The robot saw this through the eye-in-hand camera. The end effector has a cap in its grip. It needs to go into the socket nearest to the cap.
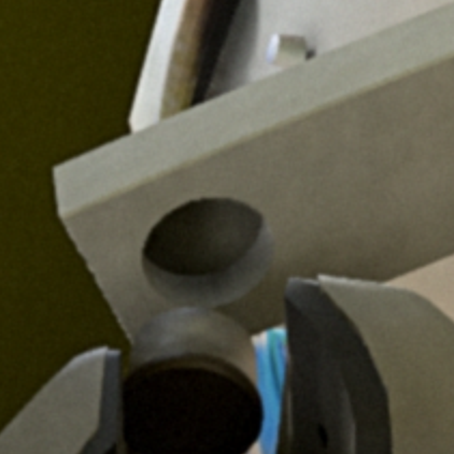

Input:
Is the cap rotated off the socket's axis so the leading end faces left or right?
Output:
right

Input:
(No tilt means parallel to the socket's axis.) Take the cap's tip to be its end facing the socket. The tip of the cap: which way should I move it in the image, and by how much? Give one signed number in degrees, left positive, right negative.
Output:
11°

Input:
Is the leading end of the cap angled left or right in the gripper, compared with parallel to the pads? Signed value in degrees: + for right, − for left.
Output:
1

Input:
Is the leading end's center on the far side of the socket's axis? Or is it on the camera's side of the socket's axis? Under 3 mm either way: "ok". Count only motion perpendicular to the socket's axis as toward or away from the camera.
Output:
far side

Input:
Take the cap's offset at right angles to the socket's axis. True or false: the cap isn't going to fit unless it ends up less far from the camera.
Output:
True

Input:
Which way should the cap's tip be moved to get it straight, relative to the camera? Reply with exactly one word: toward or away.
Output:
toward

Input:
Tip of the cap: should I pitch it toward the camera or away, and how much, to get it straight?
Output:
Toward, 4°

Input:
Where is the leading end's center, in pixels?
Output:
(193, 358)

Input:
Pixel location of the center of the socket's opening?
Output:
(208, 254)

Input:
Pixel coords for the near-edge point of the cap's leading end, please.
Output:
(179, 307)

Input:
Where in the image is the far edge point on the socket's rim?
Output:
(221, 305)

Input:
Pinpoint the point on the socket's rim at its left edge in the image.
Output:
(143, 272)

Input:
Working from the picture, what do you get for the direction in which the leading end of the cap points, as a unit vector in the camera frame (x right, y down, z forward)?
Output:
[0.07, -0.61, 0.79]

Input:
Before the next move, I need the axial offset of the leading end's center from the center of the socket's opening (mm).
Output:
8.4

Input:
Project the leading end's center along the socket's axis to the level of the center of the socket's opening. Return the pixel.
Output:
(182, 314)
